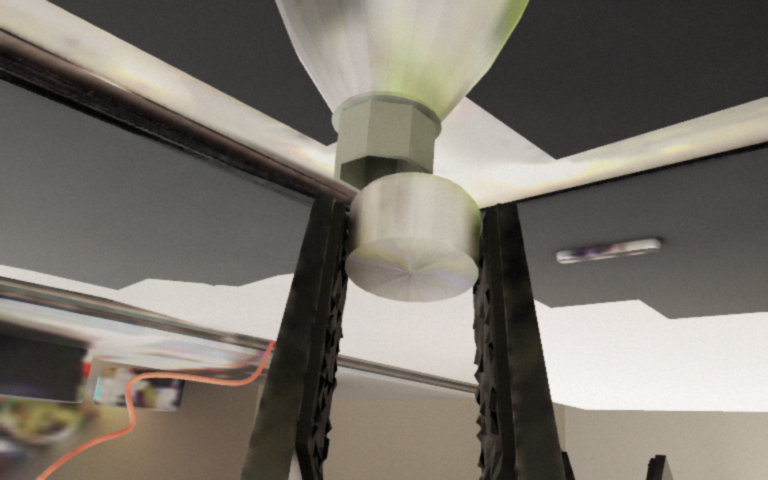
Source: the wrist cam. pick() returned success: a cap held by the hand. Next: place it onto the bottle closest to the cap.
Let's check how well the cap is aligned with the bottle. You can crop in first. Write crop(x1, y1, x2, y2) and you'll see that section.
crop(300, 50, 570, 320)
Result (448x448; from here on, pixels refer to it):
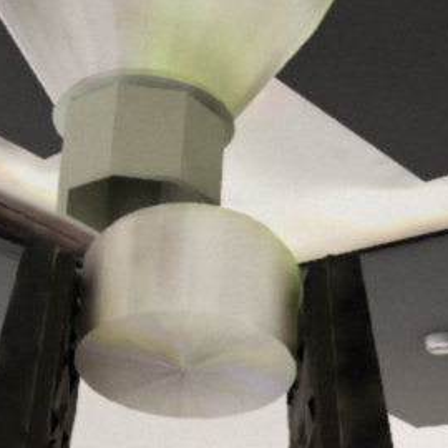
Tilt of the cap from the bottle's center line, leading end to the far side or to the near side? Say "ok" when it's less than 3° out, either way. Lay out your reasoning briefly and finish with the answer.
If it were straight, the cap would be seen about 67° from end-on
It's seen about 55° from end-on
Its tail end leans 67 - 55 = 12° to the near side, so its leading end points to the far side
So: Far side
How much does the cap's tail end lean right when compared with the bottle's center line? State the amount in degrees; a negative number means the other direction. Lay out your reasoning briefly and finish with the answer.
Leading end at (191, 263)
10 mm back along its center line: (187, 326)
If it were straight, that would be at (186, 333)
The difference has a component of 0.5 px left
At about 7.69 px/mm, that's 0.5 / 7.69 = 0.1 mm
Its tail end leans asin(0.1 / 10) = 1° that way, so its leading end points right
So: -1
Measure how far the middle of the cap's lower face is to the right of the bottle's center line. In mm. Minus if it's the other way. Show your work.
Leading end at (191, 263), bottle at (137, 209)
Gap along the axis ≈ 7.4 mm
Pushed straight on, it lands at (194, 213)
Its miss has a component of 57.5 px right
Scale that way ≈ 7.29 px/mm
Offset = 57.5 / 7.29 = 7.9 mm
So: 7.9
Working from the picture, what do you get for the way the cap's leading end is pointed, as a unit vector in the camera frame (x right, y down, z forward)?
[0.08, -0.85, 0.53]
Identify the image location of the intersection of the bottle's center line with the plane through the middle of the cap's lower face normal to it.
(132, 259)
